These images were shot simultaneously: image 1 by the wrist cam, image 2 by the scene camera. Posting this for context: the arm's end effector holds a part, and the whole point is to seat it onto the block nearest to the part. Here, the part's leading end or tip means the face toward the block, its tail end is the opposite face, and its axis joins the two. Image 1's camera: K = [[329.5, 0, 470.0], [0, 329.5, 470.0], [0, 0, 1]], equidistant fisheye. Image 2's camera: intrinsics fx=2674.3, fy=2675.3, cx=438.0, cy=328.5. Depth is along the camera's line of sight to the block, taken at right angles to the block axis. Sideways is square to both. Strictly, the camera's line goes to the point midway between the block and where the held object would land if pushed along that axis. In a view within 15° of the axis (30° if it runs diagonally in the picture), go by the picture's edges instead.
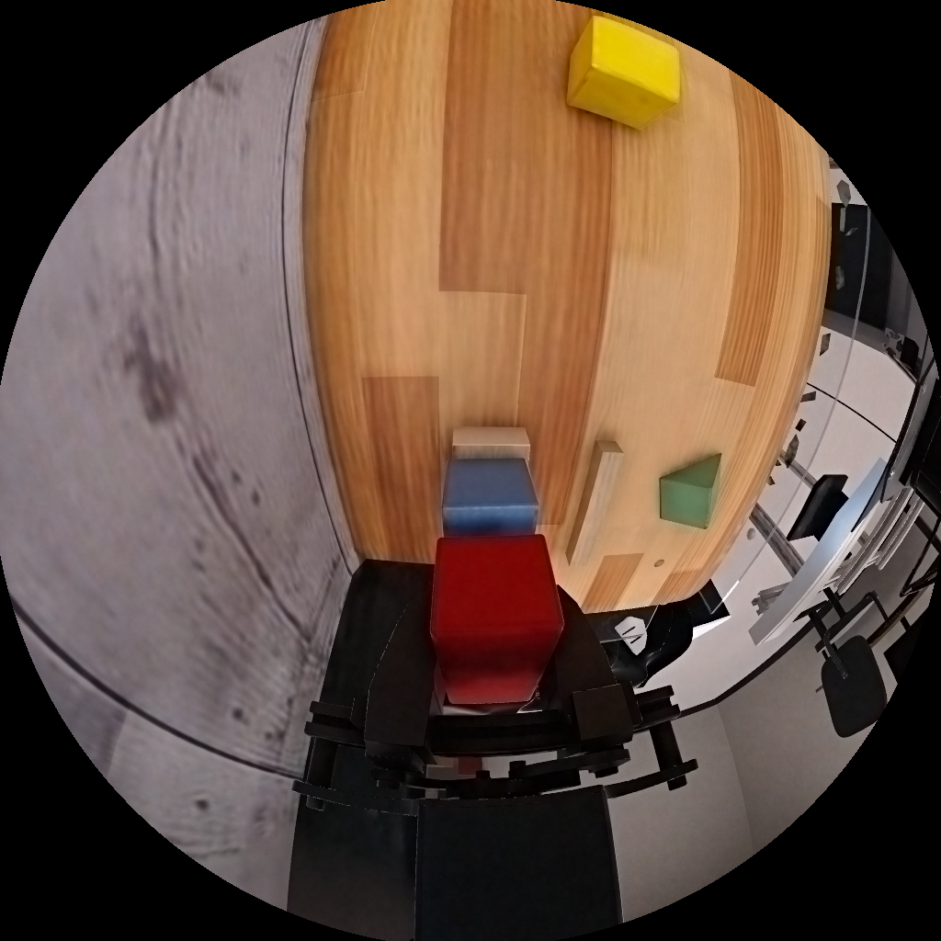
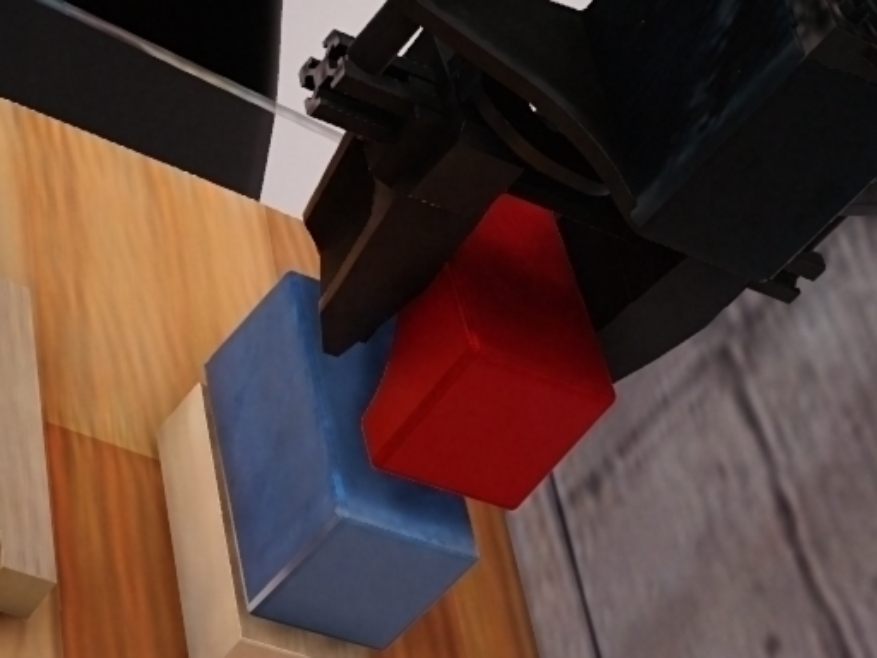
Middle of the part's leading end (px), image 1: (489, 595)
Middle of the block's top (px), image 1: (487, 570)
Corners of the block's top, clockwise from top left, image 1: (438, 505), (541, 503), (521, 613), (448, 614)
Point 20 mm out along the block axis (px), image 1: (490, 619)
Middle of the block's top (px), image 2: (384, 408)
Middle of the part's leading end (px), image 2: (406, 362)
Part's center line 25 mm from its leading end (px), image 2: (490, 264)
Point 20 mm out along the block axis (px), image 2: (451, 333)
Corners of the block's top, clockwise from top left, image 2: (286, 262), (422, 313), (488, 563), (341, 516)
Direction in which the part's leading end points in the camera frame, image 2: [-0.57, 0.66, 0.50]
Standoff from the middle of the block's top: 8.2 mm
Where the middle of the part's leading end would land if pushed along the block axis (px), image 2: (379, 392)
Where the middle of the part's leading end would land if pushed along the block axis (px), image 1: (488, 577)
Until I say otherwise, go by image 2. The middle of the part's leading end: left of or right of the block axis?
Left
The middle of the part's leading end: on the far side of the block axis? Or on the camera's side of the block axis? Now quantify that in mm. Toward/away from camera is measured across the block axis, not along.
Far side, 2.8 mm
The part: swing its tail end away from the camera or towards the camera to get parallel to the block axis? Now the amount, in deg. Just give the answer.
0°
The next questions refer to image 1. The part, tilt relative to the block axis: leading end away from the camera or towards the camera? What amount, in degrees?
Towards, 1°
